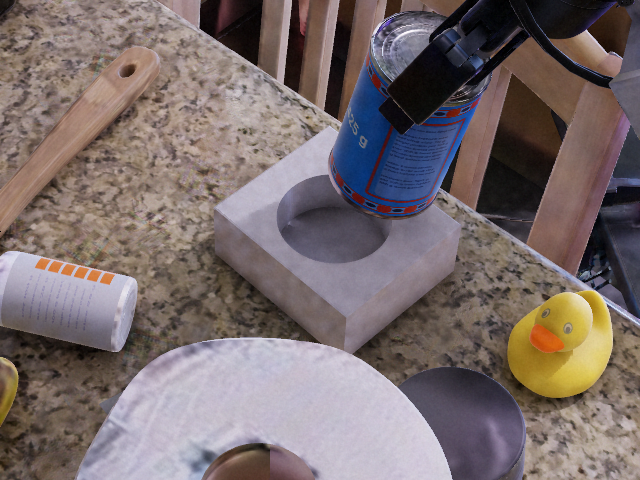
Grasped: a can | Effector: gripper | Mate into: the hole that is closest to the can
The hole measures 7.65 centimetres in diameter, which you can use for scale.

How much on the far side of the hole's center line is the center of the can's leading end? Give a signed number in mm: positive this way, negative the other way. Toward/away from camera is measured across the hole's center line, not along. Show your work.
Lower end at (383, 174), hole at (334, 217)
Gap along the axis ≈ 30.3 mm
Pushed straight in, it lands at (380, 204)
Its miss has a component of 17.2 px away from the camera
Scale that way ≈ 1.15 px/mm
Offset = 17.2 / 1.15 = 15.0 mm
=> 15.0

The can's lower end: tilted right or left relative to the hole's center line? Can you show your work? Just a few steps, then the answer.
Lower end at (383, 174)
30 mm back along its center line: (395, 144)
If it were straight, that would be at (386, 143)
The difference has a component of 9.0 px right
At about 1.58 px/mm, that's 9.0 / 1.58 = 5.7 mm
Its tail end leans asin(5.7 / 30) = 11° that way, so its lower end points left
=> left

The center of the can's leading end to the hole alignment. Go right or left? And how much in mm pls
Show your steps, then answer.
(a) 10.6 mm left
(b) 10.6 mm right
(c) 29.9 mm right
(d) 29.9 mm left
Lower end at (383, 174), hole at (334, 217)
Gap along the axis ≈ 30.3 mm
Pushed straight in, it lands at (380, 204)
Its miss has a component of 44.9 px right
Scale that way ≈ 1.5 px/mm
Offset = 44.9 / 1.5 = 29.9 mm
=> d

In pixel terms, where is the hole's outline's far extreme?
(338, 174)

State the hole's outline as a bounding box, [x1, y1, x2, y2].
[276, 174, 391, 263]

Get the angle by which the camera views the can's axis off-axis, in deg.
43 degrees

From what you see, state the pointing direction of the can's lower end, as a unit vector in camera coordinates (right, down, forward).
[-0.22, 0.59, 0.78]
